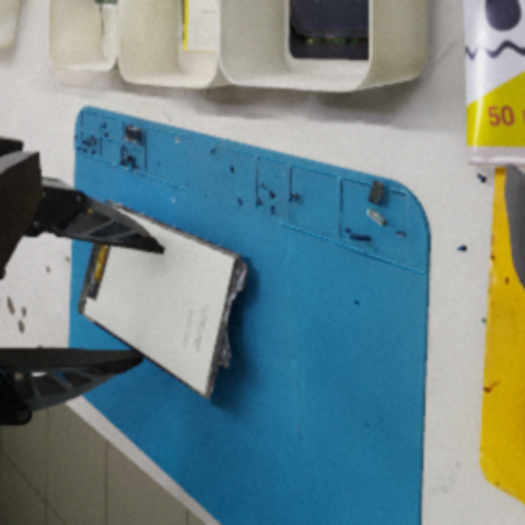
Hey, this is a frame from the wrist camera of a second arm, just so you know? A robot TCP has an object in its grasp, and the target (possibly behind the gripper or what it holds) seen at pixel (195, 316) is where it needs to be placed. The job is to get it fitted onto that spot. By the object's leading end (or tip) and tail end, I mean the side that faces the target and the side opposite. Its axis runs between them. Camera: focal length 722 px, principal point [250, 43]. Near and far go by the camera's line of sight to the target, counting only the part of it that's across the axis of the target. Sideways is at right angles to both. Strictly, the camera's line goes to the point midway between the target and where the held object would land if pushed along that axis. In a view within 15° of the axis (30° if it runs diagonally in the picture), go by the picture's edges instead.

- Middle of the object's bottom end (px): [147, 283]
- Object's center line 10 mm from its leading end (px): [132, 283]
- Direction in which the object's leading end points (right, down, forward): [0.72, 0.26, 0.65]
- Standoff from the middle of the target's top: 0.0156 m
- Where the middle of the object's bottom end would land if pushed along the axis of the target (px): [170, 278]
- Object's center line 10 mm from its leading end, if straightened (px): [131, 287]
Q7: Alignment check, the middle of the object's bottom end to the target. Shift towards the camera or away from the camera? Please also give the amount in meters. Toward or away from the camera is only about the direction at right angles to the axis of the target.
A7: Towards, 0.0180 m
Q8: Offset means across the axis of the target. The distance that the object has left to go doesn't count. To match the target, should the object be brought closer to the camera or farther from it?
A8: Closer
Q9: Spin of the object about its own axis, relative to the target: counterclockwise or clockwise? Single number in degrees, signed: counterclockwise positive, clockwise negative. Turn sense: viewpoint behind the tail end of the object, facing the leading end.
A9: 1
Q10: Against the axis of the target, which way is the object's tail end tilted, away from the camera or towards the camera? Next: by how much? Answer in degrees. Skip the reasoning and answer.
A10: Towards, 8°
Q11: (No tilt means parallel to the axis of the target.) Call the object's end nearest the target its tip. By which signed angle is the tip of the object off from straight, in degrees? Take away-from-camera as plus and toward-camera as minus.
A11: +8°
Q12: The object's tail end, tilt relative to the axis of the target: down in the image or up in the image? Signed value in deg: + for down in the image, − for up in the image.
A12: -13
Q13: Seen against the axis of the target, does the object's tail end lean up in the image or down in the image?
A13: Up
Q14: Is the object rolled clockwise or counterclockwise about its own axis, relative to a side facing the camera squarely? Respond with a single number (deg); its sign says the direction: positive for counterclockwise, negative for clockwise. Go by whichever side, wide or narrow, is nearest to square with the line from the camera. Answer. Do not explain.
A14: -14
